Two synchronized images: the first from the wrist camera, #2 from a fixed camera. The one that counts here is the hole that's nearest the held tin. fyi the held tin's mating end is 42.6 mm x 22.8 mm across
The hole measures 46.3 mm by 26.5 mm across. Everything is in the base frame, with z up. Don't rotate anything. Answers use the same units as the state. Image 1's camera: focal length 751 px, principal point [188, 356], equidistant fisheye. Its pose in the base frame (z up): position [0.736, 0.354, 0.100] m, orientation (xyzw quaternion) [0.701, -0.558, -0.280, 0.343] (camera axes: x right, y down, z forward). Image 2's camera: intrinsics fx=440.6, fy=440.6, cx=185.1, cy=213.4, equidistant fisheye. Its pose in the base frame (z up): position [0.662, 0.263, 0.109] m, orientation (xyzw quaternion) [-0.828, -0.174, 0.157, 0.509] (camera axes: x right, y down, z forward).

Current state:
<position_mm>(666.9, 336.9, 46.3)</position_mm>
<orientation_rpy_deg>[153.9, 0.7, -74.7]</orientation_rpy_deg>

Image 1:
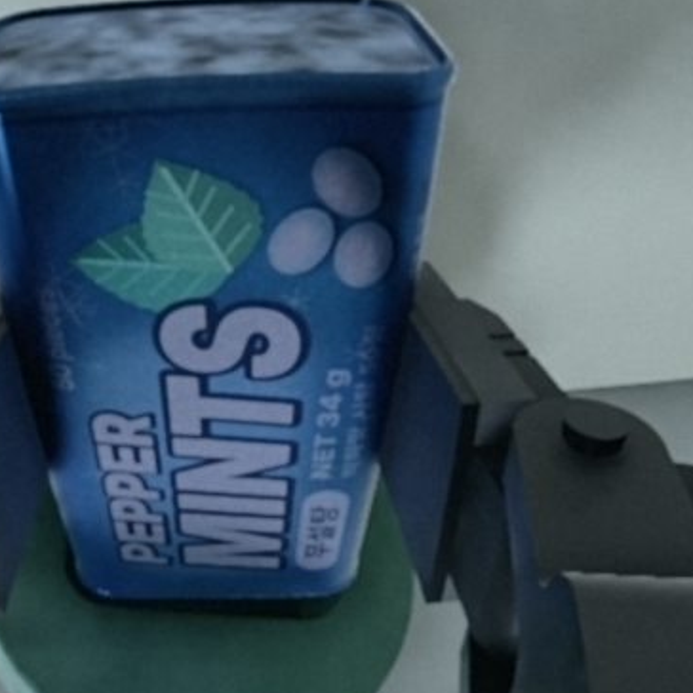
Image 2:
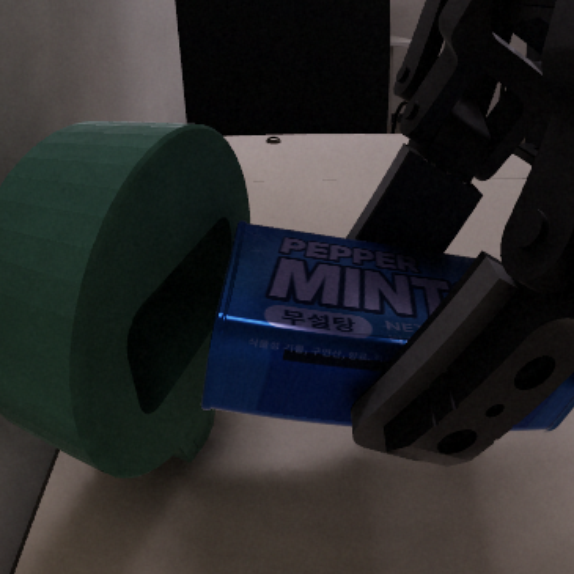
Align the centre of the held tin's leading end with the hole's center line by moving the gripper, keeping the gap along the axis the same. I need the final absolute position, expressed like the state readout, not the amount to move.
(666.9, 336.4, 44.0)
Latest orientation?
[153.9, 0.7, -74.7]
